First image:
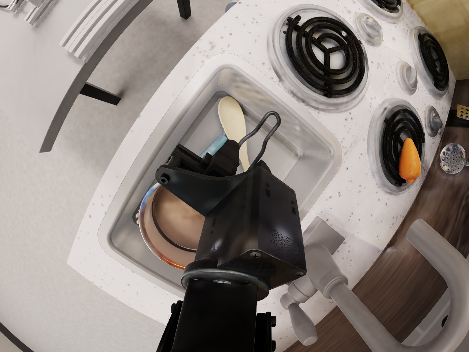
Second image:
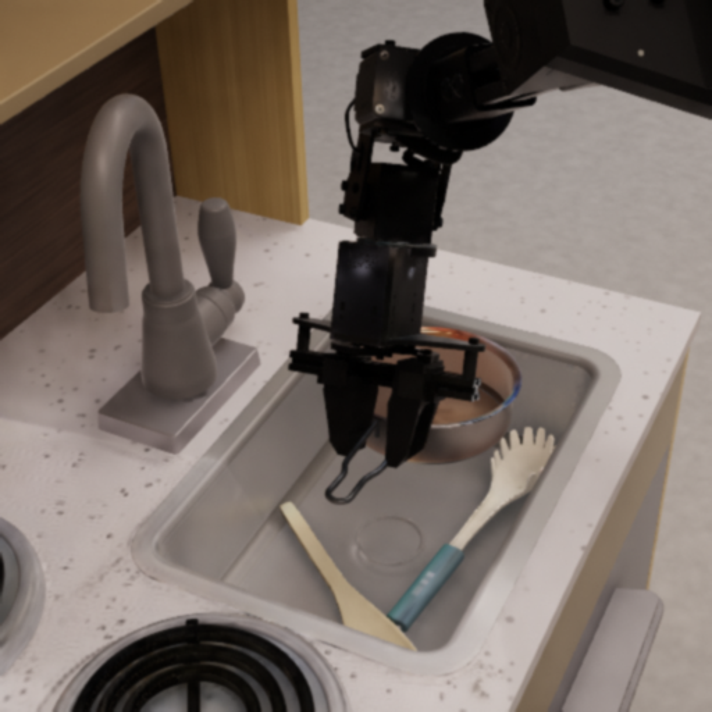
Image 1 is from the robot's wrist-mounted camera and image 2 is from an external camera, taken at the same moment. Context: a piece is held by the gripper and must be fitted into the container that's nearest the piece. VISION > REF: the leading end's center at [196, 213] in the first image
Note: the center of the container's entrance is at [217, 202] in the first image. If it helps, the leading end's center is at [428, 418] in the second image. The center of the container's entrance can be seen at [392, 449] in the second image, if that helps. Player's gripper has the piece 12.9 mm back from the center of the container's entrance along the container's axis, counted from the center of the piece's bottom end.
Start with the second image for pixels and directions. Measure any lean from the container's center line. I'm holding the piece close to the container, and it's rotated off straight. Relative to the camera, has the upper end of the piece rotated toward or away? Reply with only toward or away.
away

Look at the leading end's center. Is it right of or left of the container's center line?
right

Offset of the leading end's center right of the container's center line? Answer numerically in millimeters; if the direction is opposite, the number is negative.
+19

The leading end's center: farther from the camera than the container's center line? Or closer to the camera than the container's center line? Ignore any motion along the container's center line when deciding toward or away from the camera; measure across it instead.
farther
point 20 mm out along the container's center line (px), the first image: [218, 208]
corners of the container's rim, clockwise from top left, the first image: [225, 58], [338, 154], [215, 306], [103, 242]
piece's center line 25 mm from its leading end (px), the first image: [194, 225]
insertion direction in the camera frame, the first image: [-0.12, -0.18, 0.98]
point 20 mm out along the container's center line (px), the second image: [392, 421]
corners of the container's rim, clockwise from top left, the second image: [357, 300], [604, 363], [441, 662], [141, 552]
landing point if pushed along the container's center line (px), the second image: [428, 436]
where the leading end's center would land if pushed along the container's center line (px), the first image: [197, 209]

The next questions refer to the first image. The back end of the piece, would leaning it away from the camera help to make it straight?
No

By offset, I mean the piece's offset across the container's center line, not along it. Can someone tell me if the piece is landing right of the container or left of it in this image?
It's landing left of it.
